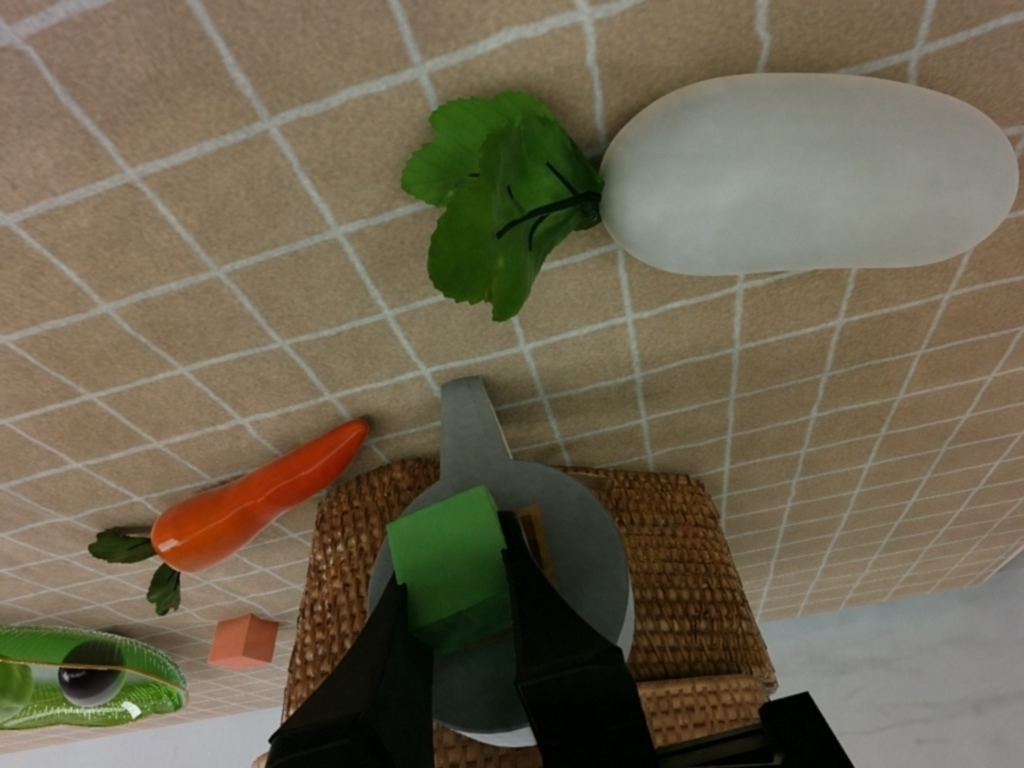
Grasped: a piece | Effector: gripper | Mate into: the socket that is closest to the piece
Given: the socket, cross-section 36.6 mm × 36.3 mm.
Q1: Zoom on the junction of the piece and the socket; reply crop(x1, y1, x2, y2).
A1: crop(380, 500, 630, 750)
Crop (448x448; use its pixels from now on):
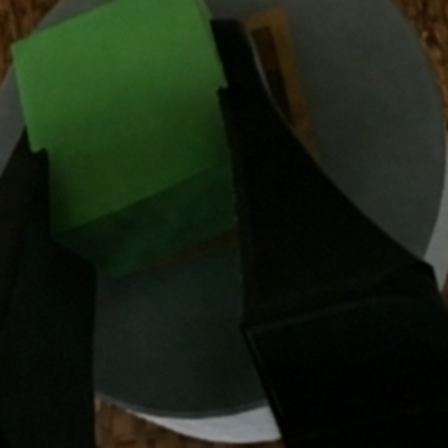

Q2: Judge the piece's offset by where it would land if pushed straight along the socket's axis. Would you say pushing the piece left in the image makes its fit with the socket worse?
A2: Yes

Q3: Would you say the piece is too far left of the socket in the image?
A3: Yes

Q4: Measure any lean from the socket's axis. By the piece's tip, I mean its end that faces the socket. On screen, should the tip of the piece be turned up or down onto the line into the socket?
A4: down

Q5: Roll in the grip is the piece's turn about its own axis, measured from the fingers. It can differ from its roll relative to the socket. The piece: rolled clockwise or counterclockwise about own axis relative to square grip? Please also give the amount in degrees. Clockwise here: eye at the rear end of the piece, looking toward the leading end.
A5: 8° counterclockwise

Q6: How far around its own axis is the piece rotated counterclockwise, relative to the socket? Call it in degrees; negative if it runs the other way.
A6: +8

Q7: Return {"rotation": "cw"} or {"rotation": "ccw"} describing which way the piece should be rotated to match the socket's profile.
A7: {"rotation": "cw"}

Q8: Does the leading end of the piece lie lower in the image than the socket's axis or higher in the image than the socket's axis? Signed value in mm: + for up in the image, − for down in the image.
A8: -4

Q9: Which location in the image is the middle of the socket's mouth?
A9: x=201, y=133

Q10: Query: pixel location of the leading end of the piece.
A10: x=176, y=154

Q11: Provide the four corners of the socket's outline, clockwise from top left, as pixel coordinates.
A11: x=104, y=72, x=270, y=25, x=312, y=203, x=124, y=256

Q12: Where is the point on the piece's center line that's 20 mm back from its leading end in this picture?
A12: x=147, y=120

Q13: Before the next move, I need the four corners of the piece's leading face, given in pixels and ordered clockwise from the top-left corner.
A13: x=76, y=109, x=227, y=43, x=287, y=205, x=117, y=280

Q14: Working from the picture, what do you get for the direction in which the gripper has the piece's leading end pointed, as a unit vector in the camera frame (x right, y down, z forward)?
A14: [0.21, 0.60, 0.78]

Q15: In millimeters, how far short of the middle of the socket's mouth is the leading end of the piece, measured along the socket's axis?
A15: 1 mm

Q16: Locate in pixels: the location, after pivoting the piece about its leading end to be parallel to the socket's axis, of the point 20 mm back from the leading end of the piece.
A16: x=146, y=117

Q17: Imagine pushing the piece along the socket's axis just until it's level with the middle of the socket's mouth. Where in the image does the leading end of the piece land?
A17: x=177, y=156
